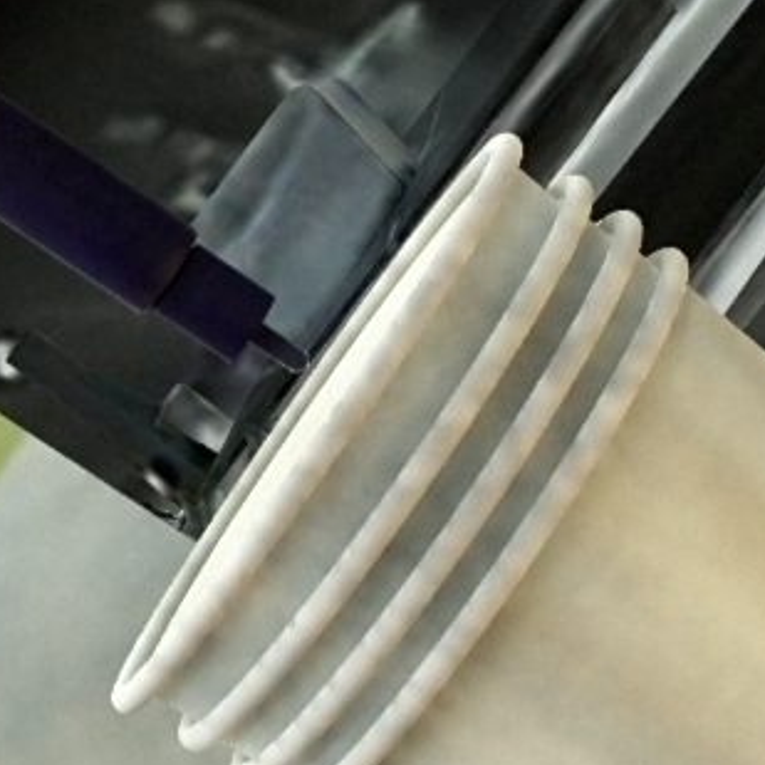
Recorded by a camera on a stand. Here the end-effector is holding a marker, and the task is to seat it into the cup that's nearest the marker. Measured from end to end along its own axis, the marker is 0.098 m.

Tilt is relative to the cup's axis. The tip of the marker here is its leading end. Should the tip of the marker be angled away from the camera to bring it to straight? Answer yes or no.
no
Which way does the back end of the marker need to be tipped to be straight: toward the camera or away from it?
The back end needs to be tipped away from the camera.
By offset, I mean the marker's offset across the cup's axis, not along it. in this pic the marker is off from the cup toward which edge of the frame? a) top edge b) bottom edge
a
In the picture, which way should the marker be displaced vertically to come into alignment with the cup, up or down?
Down
